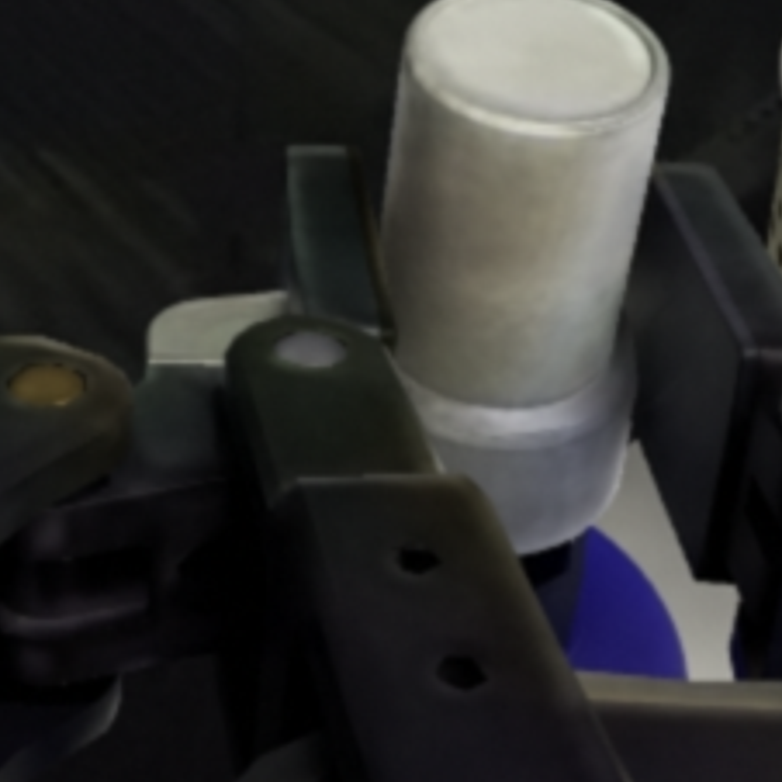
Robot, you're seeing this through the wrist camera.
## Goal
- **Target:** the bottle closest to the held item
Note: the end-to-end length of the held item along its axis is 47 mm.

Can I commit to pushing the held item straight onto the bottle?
No. Move the held item 2.6 mm to the right and 7.3 mm further from the camera. Then guide it straight on.
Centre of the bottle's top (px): (483, 525)
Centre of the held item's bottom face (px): (470, 442)
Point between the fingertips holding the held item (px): (483, 245)
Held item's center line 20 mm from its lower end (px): (496, 292)
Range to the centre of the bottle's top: 20.2 cm
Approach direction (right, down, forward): [0.01, 0.77, 0.64]
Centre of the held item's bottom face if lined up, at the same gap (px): (504, 394)
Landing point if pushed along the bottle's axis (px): (450, 573)
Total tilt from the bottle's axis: 1 degree
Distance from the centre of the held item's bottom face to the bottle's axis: 7.7 mm
